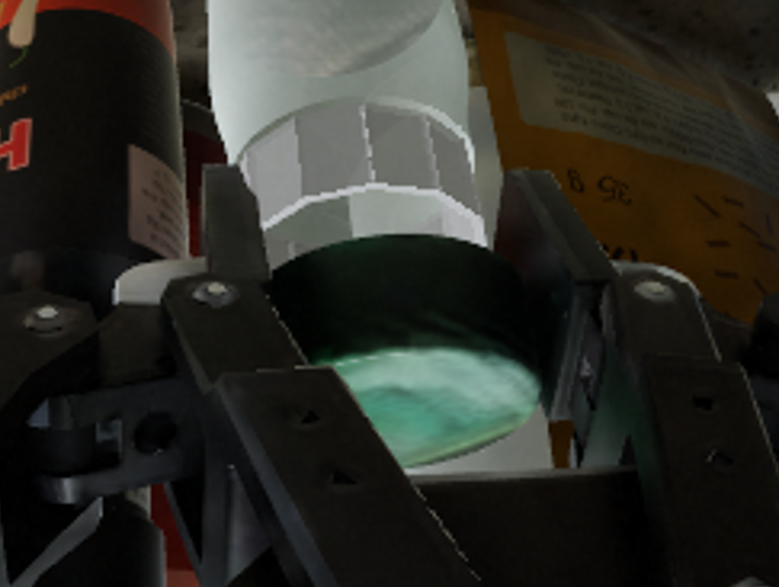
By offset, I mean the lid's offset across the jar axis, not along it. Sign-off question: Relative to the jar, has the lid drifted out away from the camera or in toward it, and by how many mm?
Out away from the camera, 6.5 mm

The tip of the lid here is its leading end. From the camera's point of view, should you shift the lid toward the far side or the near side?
The near side

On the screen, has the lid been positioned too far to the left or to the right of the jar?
It has been positioned too far to the right.
